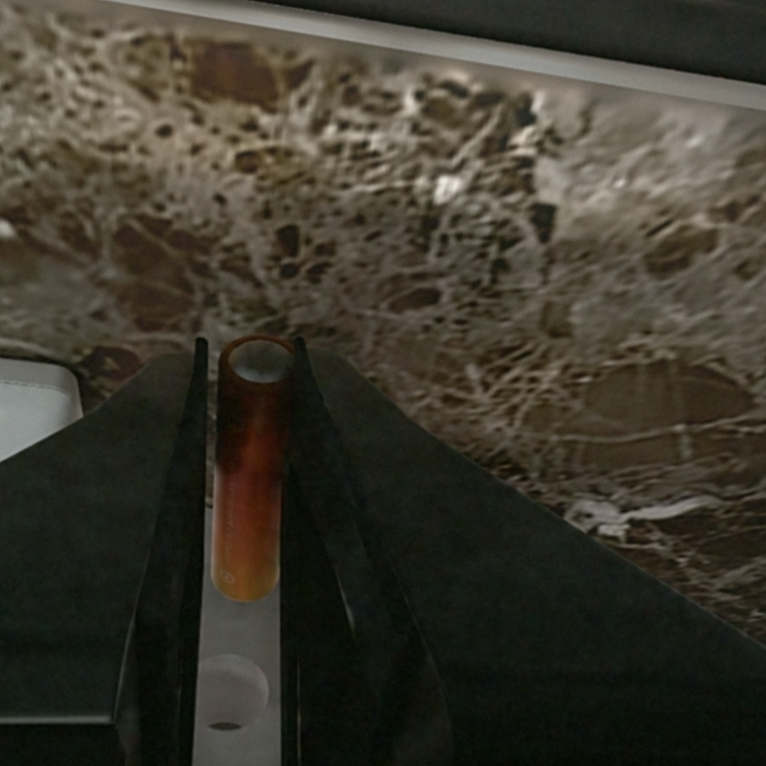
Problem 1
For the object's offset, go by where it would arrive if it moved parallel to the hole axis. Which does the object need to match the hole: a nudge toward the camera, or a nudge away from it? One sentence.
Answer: It needs a nudge toward the camera.
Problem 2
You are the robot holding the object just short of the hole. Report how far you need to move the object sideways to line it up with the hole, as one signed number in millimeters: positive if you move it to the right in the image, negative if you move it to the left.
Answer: -2.0 mm
